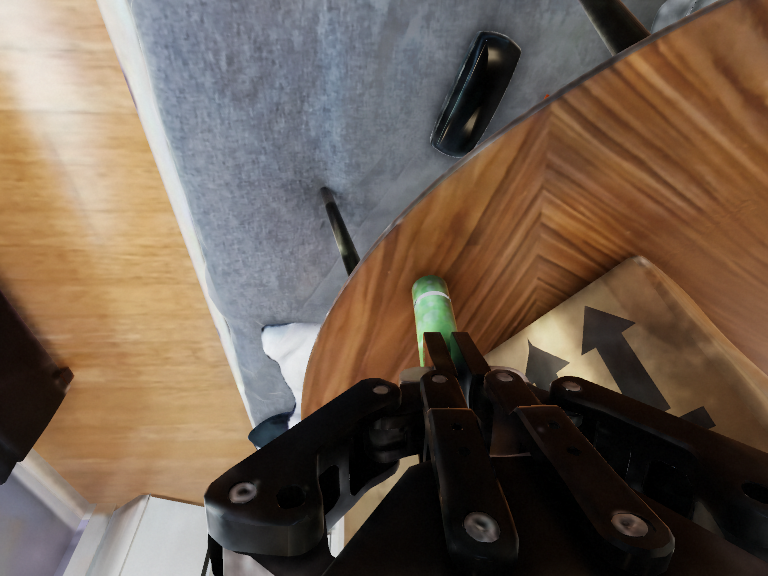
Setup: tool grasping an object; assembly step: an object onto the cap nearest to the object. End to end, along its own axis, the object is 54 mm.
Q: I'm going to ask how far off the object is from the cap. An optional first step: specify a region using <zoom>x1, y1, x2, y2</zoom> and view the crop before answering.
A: <zoom>370, 240, 470, 340</zoom>
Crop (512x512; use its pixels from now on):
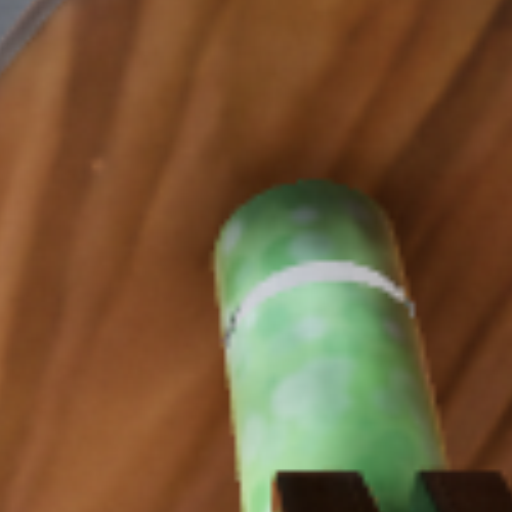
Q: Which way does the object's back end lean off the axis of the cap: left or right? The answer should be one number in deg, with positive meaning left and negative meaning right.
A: 0.7
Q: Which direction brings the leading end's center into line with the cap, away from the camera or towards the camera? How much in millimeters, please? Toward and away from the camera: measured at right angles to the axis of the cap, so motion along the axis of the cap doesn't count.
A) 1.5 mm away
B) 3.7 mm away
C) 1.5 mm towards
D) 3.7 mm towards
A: A
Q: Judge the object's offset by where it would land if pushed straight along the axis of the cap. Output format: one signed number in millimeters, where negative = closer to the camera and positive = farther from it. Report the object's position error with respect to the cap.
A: -1.5
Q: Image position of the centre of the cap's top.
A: (314, 305)
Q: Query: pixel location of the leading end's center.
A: (317, 316)
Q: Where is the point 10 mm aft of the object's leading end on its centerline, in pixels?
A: (331, 392)
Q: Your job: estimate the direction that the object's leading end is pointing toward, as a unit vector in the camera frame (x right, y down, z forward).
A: [-0.04, -0.67, 0.74]
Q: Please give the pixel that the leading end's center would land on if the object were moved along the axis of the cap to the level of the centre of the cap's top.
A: (313, 293)
